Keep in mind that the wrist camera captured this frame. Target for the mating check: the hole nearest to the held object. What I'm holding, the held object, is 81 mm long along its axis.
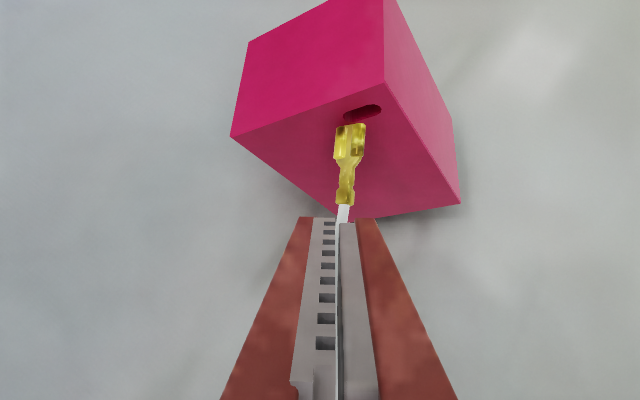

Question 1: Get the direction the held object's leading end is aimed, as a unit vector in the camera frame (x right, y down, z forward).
[0.06, -0.97, 0.24]
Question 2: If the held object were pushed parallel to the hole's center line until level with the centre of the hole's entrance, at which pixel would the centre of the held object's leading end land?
(350, 122)
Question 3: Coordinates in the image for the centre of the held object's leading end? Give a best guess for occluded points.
(350, 124)
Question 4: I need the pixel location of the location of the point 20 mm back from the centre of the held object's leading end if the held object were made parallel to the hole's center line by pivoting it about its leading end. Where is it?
(348, 206)
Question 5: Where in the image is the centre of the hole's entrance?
(361, 113)
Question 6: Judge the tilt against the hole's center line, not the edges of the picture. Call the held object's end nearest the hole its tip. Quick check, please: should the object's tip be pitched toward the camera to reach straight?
No
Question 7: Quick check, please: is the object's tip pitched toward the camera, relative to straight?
Yes
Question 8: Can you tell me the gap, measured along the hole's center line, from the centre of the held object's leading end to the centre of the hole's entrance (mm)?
0.4 mm
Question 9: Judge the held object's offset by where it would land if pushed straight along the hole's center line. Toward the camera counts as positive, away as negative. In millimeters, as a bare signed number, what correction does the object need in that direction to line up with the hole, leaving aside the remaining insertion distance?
3.3
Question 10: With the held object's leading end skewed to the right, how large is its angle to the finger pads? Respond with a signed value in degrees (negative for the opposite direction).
2
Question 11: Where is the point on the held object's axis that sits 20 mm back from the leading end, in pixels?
(346, 212)
